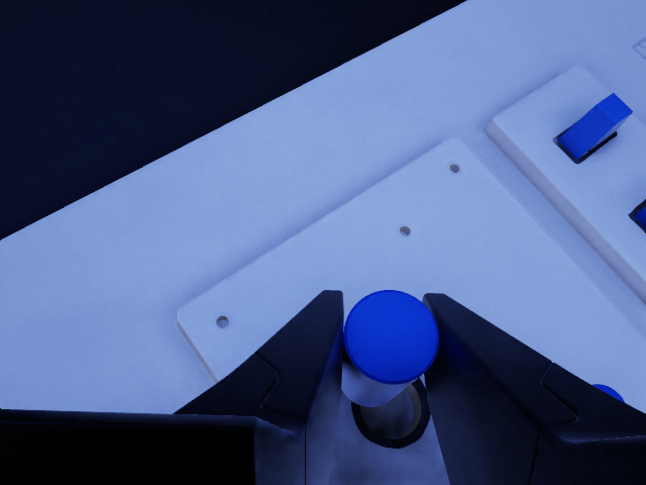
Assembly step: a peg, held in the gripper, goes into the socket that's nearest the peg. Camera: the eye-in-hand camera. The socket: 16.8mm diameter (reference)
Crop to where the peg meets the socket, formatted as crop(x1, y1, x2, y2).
crop(230, 175, 540, 485)
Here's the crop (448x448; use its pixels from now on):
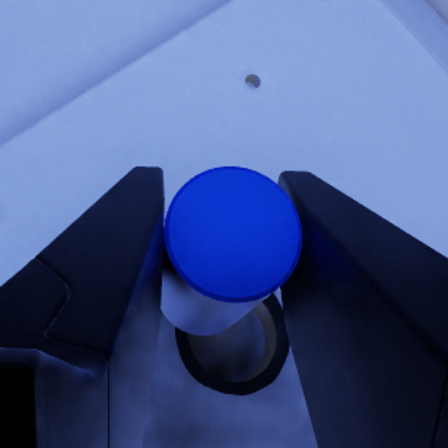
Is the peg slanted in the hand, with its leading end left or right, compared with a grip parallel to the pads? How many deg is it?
0.0°
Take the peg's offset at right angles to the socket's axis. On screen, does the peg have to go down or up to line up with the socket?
Down
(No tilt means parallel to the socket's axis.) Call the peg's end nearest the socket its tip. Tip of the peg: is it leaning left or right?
Right.
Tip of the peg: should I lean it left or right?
Left.
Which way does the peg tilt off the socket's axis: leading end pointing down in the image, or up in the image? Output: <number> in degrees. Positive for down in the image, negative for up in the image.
-2.6
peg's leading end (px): (201, 288)
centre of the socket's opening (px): (233, 332)
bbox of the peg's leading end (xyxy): [155, 242, 247, 336]
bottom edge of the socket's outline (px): (235, 382)
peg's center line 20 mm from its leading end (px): (211, 270)
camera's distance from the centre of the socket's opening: 15.4 cm
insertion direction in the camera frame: [-0.15, 0.40, 0.91]
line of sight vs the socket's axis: 17.0°
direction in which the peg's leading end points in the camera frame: [0.01, 0.36, 0.93]
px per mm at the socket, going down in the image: 5.6
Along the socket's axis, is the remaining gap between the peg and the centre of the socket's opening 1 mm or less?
no
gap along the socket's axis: 10 mm
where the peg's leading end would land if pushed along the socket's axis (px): (189, 298)
